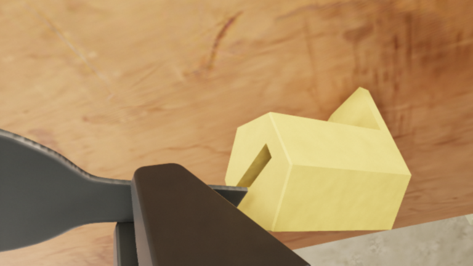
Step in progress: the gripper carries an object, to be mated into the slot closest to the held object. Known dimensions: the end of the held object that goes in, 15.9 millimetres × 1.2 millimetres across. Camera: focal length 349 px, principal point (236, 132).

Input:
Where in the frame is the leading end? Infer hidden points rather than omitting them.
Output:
(237, 203)

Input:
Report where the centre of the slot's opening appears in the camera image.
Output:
(252, 173)

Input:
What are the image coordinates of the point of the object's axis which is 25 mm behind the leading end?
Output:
(141, 202)

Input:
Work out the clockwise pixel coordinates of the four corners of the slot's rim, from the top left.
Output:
(266, 142), (271, 157), (239, 200), (235, 186)

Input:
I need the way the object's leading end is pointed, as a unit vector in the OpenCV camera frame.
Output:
[0.91, 0.09, 0.40]

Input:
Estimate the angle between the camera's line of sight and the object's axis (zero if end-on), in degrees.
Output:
65

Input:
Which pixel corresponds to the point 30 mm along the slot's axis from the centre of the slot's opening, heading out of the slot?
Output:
(140, 165)

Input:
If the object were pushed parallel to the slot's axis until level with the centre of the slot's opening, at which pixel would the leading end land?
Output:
(248, 203)

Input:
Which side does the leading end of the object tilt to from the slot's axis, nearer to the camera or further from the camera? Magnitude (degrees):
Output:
3° nearer

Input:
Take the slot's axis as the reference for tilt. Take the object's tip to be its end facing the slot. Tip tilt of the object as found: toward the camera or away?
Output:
As found, the tip is tilted 3° toward the camera.

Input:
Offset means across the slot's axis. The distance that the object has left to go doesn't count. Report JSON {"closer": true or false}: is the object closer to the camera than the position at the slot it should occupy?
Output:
{"closer": false}

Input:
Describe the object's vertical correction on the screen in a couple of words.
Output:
Move it up

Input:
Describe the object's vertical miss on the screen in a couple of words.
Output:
Too far down

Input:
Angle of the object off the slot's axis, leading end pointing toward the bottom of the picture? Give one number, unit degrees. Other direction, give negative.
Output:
-1

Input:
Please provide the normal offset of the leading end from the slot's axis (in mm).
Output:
8.3
